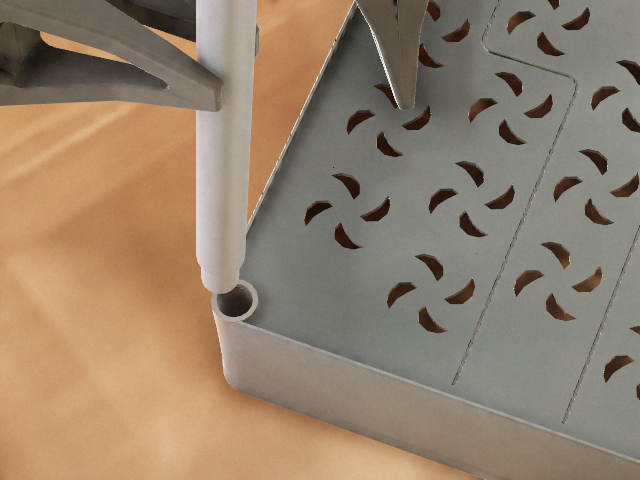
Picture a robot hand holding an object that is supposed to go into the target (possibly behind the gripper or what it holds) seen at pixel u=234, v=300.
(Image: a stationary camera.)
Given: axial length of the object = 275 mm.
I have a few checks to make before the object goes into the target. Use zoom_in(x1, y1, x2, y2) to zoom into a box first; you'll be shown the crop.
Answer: zoom_in(140, 180, 360, 400)
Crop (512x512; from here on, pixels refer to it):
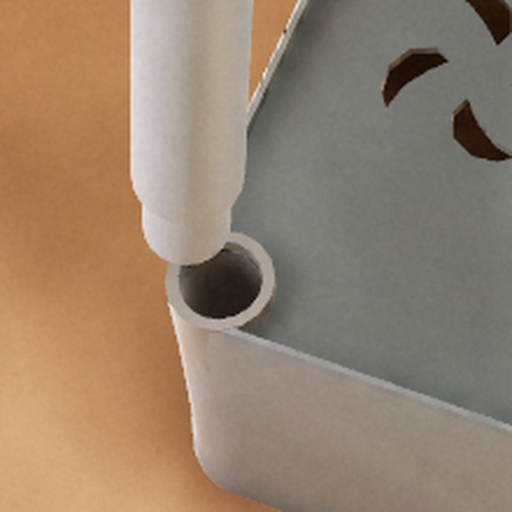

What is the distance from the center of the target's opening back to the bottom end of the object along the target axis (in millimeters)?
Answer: 37

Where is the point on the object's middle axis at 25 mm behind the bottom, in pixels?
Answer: x=188, y=152

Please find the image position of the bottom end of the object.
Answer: x=186, y=224

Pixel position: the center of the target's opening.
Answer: x=220, y=280

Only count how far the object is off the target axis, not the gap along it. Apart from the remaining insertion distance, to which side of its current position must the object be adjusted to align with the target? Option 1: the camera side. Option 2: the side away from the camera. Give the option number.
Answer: 2

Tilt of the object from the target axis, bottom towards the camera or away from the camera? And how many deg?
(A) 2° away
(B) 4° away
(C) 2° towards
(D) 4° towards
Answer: B

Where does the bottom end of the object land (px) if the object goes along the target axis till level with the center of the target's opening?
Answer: x=212, y=335

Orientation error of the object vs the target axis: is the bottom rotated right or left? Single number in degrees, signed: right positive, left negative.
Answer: -6

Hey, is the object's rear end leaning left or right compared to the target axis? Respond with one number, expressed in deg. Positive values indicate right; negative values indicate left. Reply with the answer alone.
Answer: +6

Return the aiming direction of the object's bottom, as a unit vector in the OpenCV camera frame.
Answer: [-0.05, 0.42, 0.91]

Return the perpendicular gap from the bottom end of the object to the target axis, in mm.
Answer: 9
